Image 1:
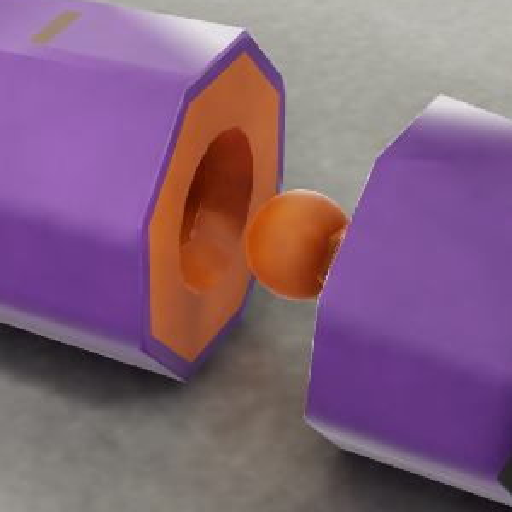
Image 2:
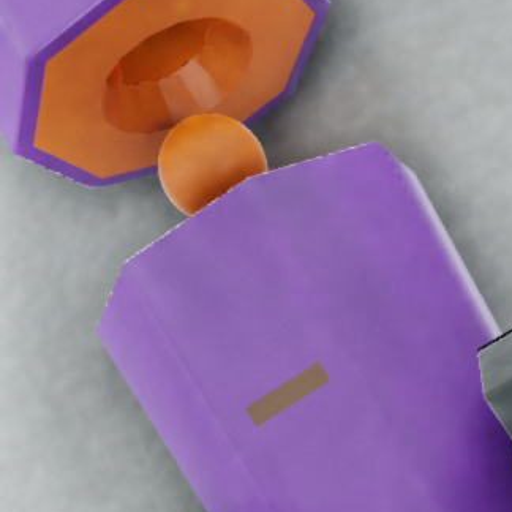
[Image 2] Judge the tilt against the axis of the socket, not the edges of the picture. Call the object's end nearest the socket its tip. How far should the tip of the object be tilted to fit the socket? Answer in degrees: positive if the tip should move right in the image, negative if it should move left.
-2°

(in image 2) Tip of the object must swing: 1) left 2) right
1

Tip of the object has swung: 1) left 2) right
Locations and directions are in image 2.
2

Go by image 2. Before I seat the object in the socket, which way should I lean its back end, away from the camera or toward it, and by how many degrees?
Toward the camera, by 4 degrees.

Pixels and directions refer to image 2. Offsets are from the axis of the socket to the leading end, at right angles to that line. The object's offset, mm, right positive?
-1.7 mm

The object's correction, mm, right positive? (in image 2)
1.7 mm
